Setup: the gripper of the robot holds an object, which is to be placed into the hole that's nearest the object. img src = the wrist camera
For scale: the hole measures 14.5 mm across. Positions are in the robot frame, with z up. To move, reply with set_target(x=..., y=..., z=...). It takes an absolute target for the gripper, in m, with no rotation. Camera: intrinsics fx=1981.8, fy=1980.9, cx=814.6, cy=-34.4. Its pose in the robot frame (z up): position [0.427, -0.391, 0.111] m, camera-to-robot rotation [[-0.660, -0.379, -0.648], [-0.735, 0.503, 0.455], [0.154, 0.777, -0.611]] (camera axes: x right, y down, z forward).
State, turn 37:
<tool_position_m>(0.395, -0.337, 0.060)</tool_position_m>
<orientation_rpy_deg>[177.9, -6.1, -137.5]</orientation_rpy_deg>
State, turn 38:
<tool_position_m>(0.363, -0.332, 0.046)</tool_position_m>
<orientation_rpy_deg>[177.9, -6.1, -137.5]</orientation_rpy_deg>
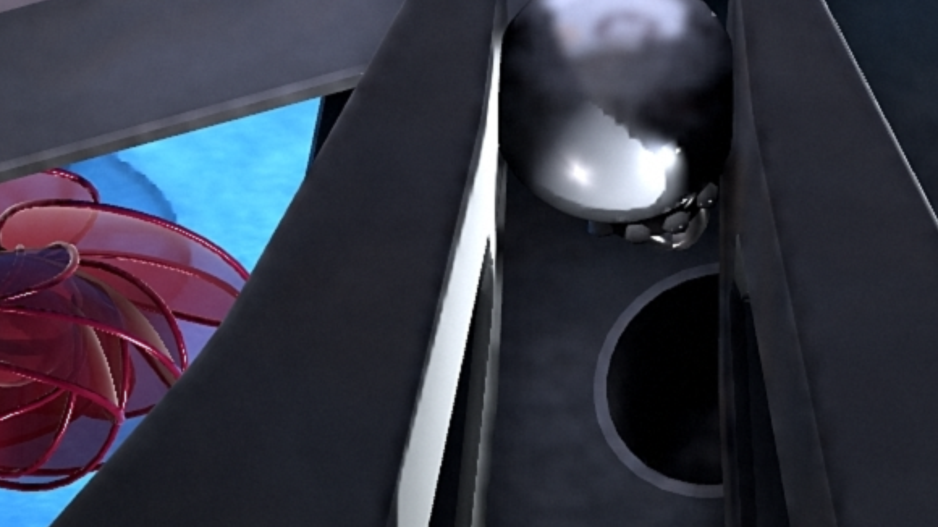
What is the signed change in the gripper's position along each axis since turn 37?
(-0.032, 0.005, -0.014)
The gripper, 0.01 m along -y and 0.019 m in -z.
set_target(x=0.363, y=-0.342, z=0.027)
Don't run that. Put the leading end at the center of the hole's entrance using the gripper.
set_target(x=0.353, y=-0.325, z=0.049)
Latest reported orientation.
[177.9, -6.1, -137.5]
